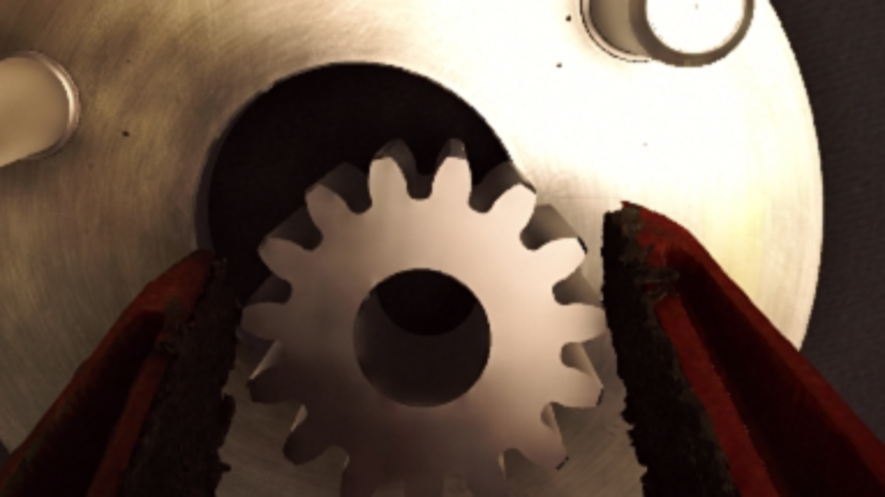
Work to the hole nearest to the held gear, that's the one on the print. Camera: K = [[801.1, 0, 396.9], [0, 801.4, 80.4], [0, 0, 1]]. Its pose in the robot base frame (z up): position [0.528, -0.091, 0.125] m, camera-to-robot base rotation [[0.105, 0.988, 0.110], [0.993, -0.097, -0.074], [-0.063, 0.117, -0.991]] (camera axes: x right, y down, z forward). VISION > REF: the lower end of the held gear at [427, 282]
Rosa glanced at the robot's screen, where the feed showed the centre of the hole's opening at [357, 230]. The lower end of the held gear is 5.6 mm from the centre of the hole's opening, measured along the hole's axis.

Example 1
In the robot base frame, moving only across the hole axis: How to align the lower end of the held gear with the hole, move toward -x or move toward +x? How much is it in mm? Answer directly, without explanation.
-x, 7.0 mm
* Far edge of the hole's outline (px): [326, 384]
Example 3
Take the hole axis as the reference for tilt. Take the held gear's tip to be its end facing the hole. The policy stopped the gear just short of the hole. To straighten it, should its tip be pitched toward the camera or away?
Its tip should be pitched toward the camera.
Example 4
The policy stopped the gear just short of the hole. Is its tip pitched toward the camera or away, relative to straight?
Its tip is pitched away from the camera.
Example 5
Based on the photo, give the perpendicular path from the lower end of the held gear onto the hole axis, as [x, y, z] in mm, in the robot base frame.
[-7.0, -10.1, 0.0]
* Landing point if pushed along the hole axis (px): [428, 269]
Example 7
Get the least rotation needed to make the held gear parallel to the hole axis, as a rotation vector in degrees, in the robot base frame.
[1, 7, 0]
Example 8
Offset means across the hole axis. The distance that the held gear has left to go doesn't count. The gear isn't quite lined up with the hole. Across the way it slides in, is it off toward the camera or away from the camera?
away
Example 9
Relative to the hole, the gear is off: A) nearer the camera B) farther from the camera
B
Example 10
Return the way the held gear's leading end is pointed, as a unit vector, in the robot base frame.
[0.12, -0.01, -0.99]
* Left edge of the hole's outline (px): [195, 194]
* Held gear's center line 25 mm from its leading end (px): [421, 337]
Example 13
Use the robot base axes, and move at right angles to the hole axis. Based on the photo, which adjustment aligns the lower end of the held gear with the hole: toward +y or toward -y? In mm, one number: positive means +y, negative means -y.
-10.1
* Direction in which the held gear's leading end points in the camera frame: [0.06, 0.00, 1.00]
